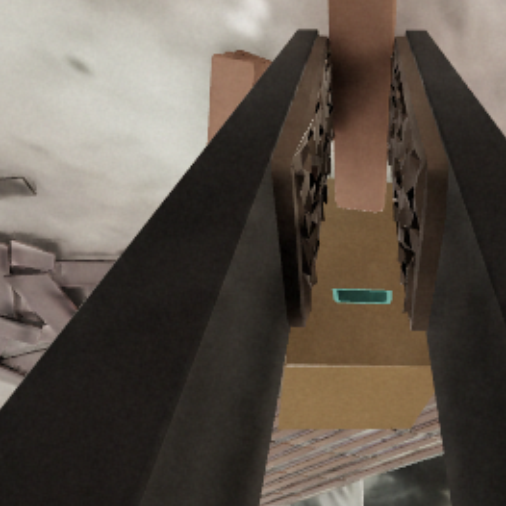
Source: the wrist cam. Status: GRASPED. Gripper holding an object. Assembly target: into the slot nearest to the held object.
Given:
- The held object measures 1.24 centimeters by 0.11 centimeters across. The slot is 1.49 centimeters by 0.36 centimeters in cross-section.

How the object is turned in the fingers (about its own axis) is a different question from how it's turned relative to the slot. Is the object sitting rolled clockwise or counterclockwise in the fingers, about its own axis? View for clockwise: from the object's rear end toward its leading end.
clockwise
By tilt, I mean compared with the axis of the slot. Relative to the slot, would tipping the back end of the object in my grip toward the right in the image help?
Yes
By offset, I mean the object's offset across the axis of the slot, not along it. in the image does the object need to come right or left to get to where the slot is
right
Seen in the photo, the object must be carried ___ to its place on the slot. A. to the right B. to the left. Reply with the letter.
A
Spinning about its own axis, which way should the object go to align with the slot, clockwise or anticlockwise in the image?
It should go anticlockwise.
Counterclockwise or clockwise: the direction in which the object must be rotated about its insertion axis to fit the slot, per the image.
counterclockwise
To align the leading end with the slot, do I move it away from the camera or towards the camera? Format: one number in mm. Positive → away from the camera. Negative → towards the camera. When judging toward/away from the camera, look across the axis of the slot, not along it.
-2.3
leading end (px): (359, 210)
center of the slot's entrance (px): (362, 296)
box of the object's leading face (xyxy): [336, 205, 382, 214]
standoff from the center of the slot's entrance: 31.7 mm
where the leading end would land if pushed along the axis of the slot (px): (342, 282)
